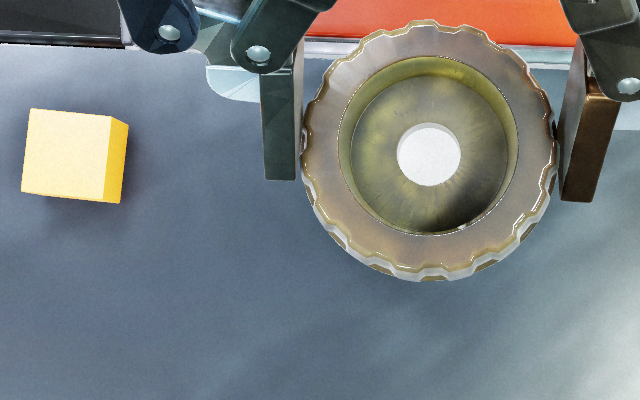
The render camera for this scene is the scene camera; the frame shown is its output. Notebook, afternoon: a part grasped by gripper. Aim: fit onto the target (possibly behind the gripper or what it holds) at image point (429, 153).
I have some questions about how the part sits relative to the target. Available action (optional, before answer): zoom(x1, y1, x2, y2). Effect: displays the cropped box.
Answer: zoom(220, 0, 590, 370)
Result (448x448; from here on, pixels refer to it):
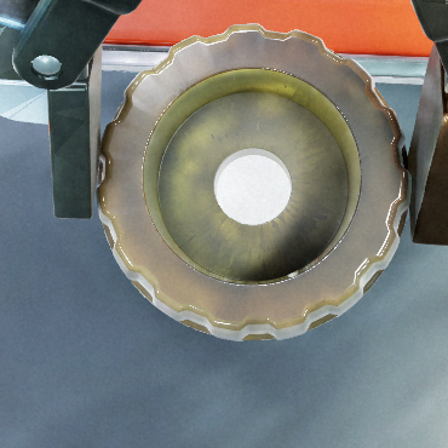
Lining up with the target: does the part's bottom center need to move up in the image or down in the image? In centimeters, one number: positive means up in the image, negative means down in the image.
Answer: +0.20
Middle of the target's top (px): (253, 186)
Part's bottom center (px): (253, 192)
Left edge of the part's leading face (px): (104, 193)
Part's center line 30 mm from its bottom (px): (251, 176)
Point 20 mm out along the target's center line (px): (253, 176)
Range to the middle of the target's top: 33.7 cm
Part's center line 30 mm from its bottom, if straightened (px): (252, 177)
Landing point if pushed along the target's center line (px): (253, 195)
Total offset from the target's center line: 0.20 cm
